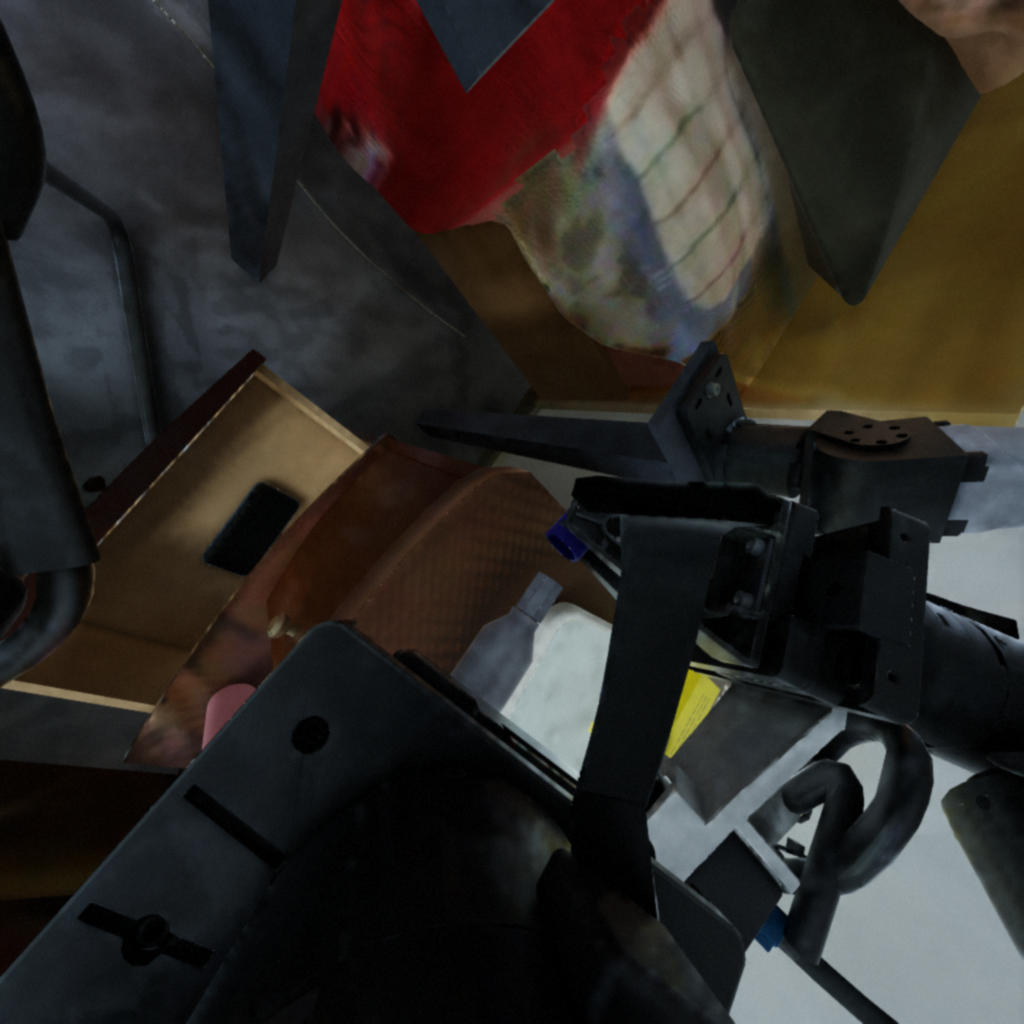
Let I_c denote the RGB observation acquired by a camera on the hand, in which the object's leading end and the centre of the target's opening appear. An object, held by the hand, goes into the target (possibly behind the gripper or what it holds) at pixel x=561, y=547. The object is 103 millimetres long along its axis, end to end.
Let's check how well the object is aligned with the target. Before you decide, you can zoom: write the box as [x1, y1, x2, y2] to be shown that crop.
[430, 490, 600, 660]
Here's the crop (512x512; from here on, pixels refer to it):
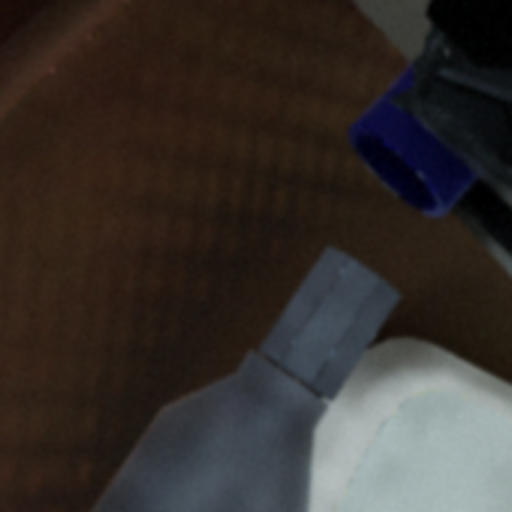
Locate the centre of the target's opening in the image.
(395, 172)
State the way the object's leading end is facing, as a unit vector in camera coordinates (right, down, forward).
[0.57, -0.79, 0.23]
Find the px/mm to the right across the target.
7.2
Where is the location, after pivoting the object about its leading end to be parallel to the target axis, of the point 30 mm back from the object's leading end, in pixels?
(223, 423)
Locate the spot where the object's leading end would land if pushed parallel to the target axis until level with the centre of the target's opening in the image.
(410, 221)
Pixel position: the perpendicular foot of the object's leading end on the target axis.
(343, 226)
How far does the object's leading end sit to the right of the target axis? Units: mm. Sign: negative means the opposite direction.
7
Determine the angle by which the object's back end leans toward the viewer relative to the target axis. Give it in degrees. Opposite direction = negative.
-3
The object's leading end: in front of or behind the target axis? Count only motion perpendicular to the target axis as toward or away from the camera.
behind
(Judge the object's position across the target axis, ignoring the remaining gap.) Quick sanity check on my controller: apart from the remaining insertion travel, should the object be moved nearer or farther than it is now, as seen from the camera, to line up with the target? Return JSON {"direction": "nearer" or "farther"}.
{"direction": "nearer"}
